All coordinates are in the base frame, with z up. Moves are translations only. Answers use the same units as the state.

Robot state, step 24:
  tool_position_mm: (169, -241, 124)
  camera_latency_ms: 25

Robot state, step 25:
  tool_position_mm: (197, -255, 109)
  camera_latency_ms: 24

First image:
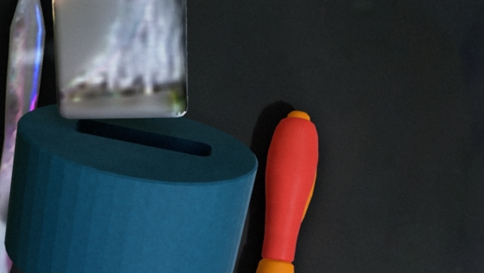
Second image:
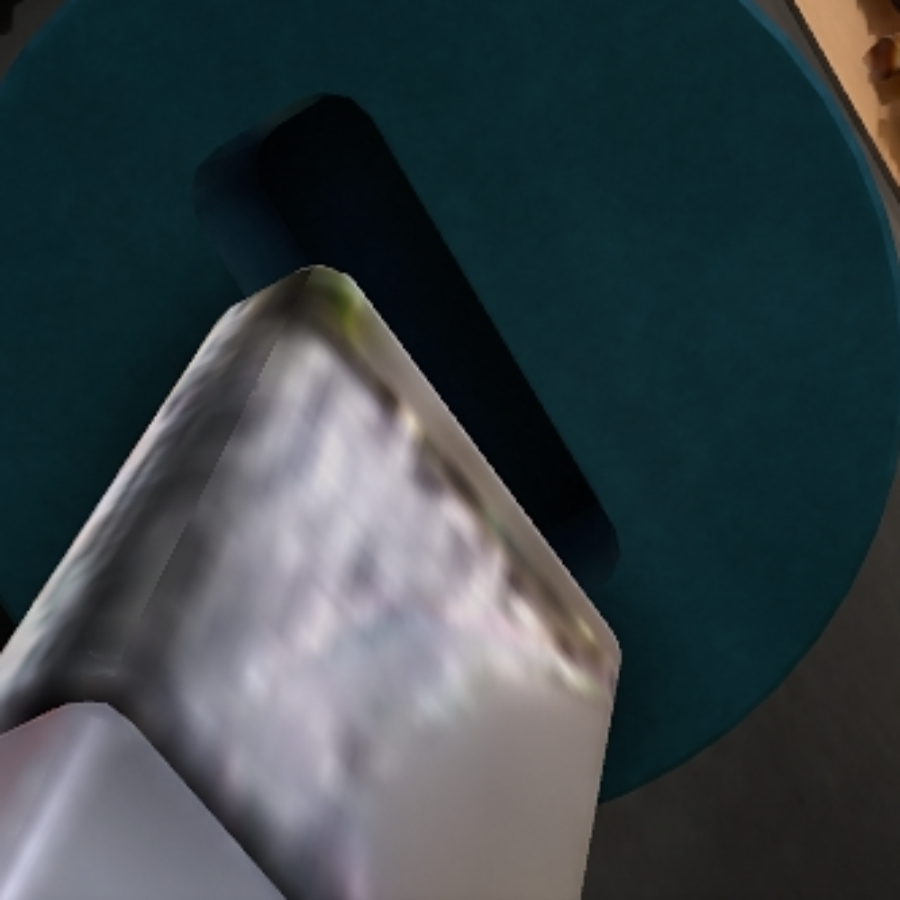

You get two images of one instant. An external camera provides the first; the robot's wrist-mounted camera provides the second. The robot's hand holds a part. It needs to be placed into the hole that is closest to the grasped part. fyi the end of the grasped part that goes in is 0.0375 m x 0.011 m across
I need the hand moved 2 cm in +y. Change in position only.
(0, 20, 0)
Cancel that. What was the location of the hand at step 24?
(169, -241, 124)
